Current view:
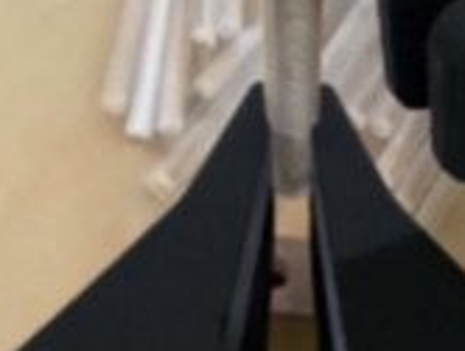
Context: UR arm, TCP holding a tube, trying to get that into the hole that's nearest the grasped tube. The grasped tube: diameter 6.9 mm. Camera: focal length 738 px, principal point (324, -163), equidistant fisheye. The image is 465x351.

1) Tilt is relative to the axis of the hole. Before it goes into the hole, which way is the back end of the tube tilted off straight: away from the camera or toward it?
The back end is tilted 10° toward the camera.
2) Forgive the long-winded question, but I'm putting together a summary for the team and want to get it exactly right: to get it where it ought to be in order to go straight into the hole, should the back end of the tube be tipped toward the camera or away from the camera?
Away
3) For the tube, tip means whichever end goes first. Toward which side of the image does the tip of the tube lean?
Right
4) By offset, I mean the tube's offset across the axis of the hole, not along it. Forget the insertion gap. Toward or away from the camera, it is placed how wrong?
Too much toward the camera
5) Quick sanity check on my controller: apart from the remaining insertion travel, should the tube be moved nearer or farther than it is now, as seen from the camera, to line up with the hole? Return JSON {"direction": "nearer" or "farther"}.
{"direction": "farther"}
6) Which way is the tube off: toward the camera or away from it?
Toward the camera, 2 mm.
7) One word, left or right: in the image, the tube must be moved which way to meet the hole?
left
